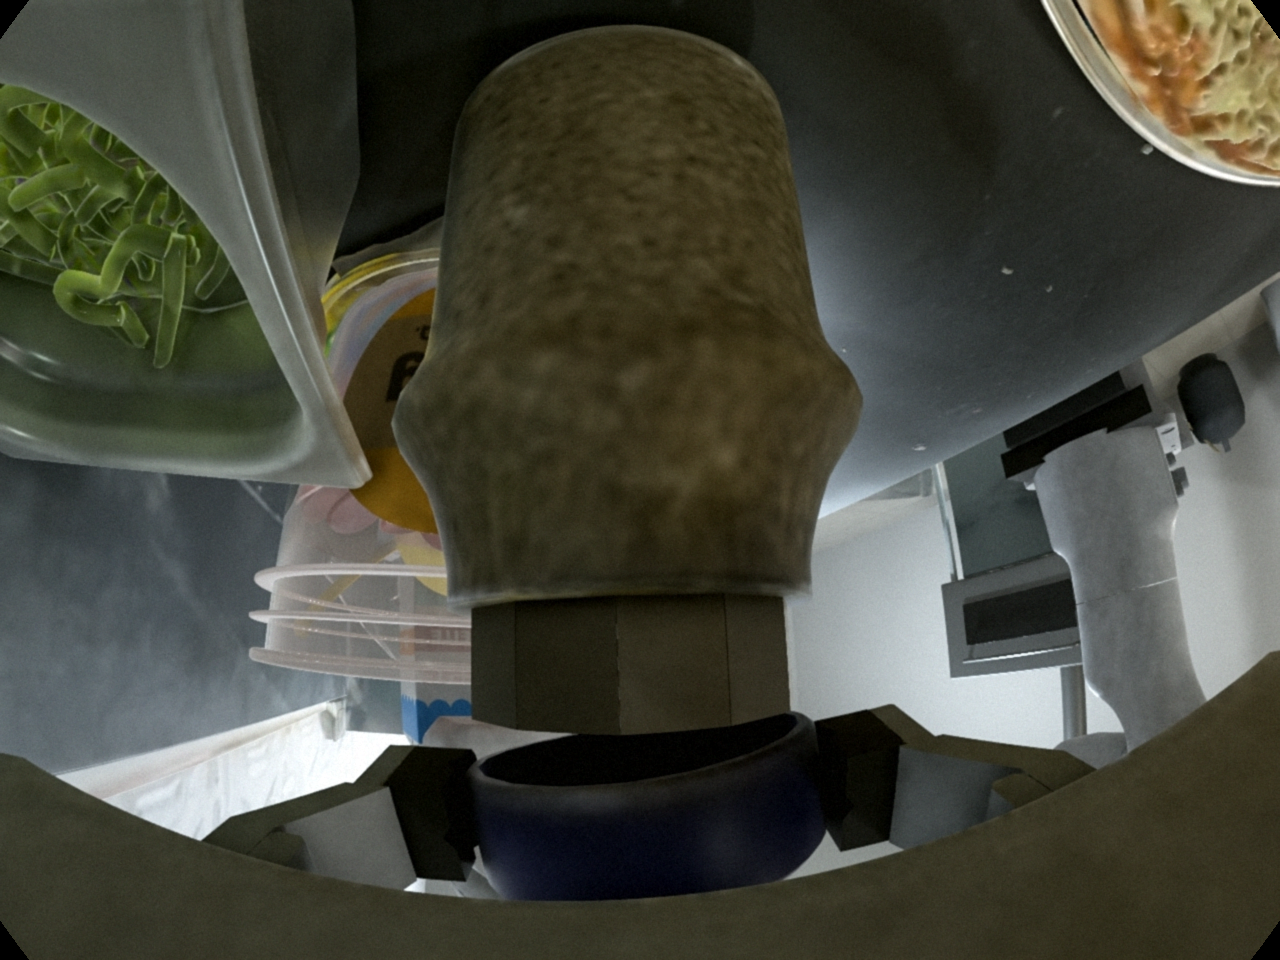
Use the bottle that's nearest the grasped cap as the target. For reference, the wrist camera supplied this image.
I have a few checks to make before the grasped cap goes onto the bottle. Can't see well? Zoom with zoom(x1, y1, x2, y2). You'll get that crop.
zoom(320, 300, 980, 960)
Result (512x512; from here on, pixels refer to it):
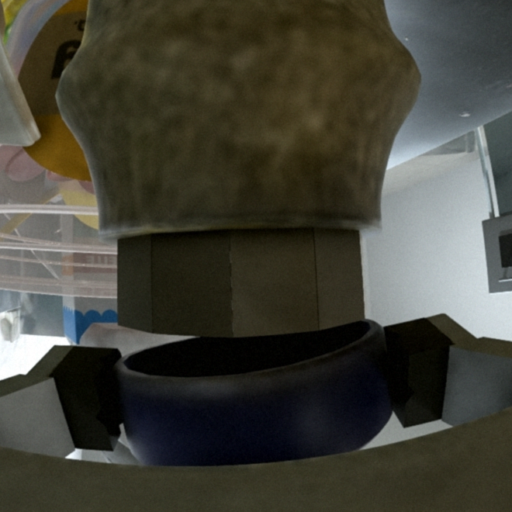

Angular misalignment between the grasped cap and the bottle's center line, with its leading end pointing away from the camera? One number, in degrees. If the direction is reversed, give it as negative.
-1

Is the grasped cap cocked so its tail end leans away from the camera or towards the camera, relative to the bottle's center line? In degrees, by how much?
away, 1°

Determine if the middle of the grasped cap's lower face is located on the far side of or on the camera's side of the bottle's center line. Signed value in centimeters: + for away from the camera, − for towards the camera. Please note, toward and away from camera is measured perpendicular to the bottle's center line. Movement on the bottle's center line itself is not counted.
0.3

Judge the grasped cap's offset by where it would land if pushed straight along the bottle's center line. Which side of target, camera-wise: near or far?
Far.

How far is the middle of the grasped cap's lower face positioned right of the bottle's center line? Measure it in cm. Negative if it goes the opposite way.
0.1

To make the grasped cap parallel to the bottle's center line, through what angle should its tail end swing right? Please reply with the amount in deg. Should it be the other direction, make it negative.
-7

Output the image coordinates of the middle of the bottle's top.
(243, 320)

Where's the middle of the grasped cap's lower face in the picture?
(247, 344)

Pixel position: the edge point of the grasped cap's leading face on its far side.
(246, 328)

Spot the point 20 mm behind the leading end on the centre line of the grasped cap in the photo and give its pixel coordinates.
(261, 428)

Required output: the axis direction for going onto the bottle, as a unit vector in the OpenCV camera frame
[-0.04, -0.94, 0.33]

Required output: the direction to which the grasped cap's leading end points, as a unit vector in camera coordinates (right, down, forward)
[-0.15, -0.94, 0.31]

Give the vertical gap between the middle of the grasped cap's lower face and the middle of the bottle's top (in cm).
0.6 cm

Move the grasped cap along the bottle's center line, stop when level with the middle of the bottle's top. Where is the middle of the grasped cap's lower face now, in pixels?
(246, 319)

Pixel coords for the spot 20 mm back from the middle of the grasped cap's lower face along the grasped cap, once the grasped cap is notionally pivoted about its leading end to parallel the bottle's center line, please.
(250, 430)

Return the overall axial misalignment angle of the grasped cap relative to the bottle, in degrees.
7°
